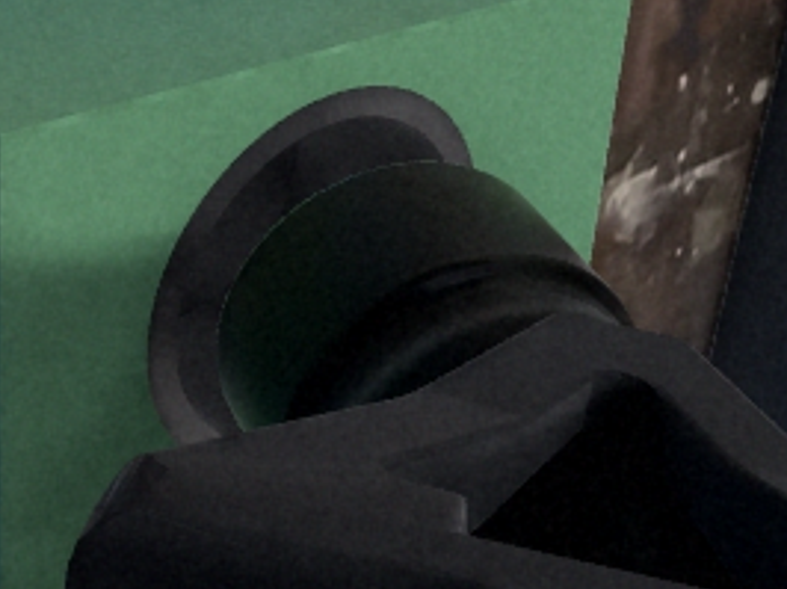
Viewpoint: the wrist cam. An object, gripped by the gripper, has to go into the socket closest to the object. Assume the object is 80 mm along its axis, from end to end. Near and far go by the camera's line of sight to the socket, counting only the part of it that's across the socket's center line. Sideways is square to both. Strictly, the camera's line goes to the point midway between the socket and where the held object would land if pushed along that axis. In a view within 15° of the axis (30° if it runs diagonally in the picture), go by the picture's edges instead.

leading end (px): [389, 315]
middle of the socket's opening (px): [324, 282]
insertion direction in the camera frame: [-0.70, -0.36, 0.61]
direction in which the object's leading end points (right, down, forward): [-0.40, -0.44, 0.80]

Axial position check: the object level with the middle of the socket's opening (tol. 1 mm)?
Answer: no
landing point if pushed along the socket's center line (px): [313, 266]

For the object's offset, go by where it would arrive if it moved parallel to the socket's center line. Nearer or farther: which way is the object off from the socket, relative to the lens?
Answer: Nearer

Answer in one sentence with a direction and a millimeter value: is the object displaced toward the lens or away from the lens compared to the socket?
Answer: It is displaced 4 mm toward the lens.

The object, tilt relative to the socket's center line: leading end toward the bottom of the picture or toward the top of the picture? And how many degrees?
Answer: up, 14°

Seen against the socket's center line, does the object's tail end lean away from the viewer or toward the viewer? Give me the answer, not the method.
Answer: toward

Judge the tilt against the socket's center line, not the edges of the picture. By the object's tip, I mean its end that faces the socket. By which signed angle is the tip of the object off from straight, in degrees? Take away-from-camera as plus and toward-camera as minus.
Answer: +15°
